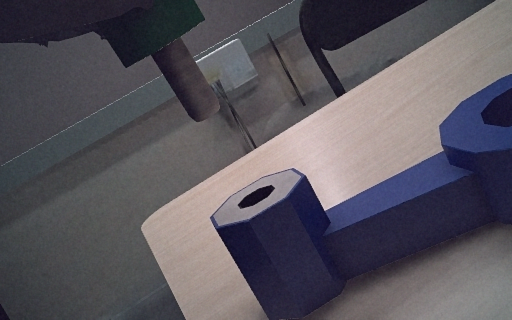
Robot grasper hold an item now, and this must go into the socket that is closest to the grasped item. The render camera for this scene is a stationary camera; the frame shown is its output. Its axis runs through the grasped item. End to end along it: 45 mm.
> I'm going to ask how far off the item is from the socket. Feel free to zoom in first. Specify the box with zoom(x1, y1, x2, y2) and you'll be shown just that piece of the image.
zoom(90, 0, 400, 310)
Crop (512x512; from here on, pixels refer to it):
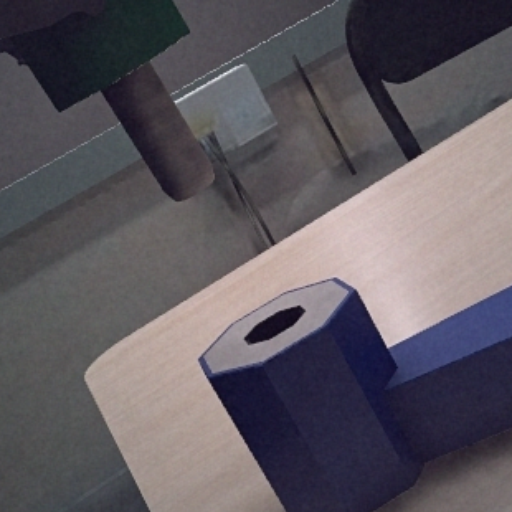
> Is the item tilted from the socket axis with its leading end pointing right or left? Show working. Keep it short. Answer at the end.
Leading end at (195, 190)
30 mm back along its center line: (117, 63)
If it were straight, that would be at (122, 60)
The difference has a component of 6.1 px left
At about 5.01 px/mm, that's 6.1 / 5.01 = 1.2 mm
Its top leans asin(1.2 / 30) = 2° that way, so its leading end points right
Answer: right
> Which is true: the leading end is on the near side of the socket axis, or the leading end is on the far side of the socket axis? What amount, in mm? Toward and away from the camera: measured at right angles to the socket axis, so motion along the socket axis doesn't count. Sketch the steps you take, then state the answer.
Leading end at (195, 190), socket at (274, 324)
Gap along the axis ≈ 33.1 mm
Pushed straight in, it lands at (269, 322)
Its miss has a component of 4.7 px to the far side
Scale that way ≈ 1.38 px/mm
Offset = 4.7 / 1.38 = 3.4 mm
Answer: 3.4 mm to the far side
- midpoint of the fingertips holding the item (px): (109, 39)
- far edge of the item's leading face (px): (192, 185)
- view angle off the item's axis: 79 degrees
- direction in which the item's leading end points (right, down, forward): [0.49, 0.81, 0.31]
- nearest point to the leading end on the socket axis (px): (198, 190)
